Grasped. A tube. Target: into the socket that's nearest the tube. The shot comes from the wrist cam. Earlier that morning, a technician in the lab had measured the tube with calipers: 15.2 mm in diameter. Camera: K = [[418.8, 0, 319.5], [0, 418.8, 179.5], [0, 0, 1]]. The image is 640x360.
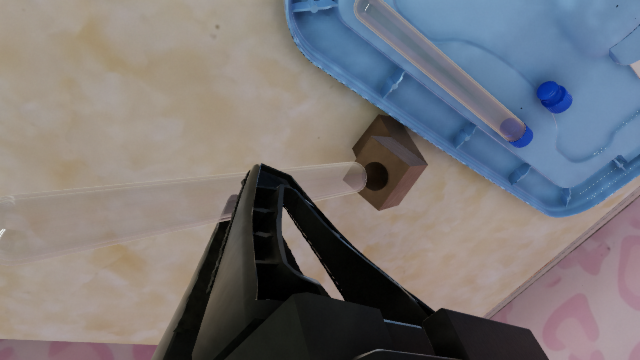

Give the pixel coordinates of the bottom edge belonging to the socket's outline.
(376, 190)
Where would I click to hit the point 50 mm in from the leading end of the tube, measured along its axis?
(292, 186)
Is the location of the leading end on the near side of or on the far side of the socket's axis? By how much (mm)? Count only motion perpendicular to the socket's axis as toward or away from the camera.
Near side, 2 mm
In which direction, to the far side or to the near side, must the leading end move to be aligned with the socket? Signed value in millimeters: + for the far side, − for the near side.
2
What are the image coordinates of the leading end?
(352, 177)
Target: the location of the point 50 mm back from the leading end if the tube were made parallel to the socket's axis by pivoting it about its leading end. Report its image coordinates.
(292, 184)
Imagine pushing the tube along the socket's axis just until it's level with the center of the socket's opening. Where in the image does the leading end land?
(377, 174)
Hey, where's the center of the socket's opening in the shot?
(374, 176)
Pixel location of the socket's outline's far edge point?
(361, 177)
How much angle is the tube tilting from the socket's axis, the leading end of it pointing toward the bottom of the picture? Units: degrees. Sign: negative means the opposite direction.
-1
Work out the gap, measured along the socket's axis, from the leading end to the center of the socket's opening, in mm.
28 mm
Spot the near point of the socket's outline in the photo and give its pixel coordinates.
(388, 174)
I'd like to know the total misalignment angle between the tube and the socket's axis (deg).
1 degree
